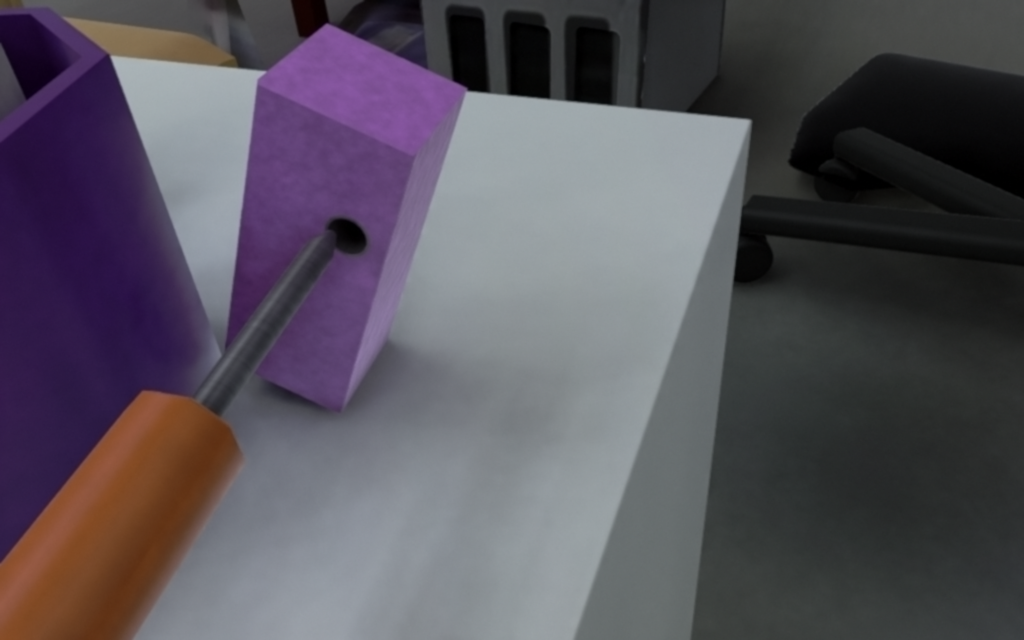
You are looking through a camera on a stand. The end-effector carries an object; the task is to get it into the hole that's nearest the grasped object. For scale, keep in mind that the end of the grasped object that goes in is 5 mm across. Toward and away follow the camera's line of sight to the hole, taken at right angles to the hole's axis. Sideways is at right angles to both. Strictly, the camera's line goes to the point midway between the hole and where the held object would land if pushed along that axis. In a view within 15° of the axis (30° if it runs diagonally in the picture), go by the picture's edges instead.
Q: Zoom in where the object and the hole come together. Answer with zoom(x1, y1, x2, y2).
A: zoom(200, 140, 400, 340)
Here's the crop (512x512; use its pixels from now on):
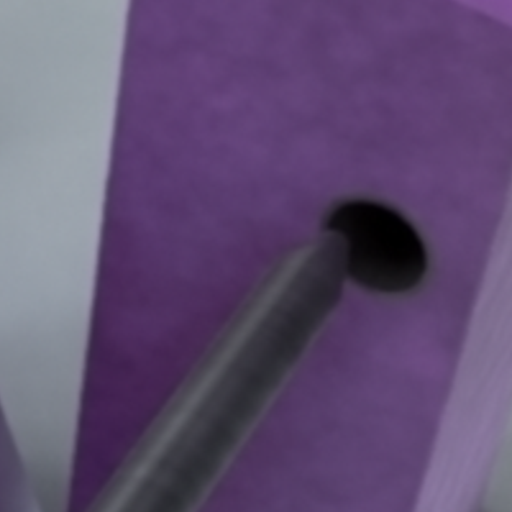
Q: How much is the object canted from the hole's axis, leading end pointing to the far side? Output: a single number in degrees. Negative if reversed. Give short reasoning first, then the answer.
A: If it were straight, the object would be seen about 44° from end-on
It's seen about 46° from end-on
Its tail end leans 46 - 44 = 2° to the far side, so its leading end points to the near side
Answer: -2
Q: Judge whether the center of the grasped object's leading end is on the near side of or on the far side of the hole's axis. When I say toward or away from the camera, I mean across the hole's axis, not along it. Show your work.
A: Leading end at (338, 238), hole at (376, 247)
Gap along the axis ≈ 3.7 mm
Pushed straight in, it lands at (362, 209)
Its miss has a component of 21.0 px to the near side
Scale that way ≈ 10.64 px/mm
Offset = 21.0 / 10.64 = 2.0 mm
Answer: near side
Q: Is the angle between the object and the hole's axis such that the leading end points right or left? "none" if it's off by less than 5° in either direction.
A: none
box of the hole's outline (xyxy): [326, 200, 426, 292]
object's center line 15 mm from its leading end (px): (236, 380)
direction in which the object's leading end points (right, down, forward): [0.27, -0.66, 0.70]
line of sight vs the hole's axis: 44°
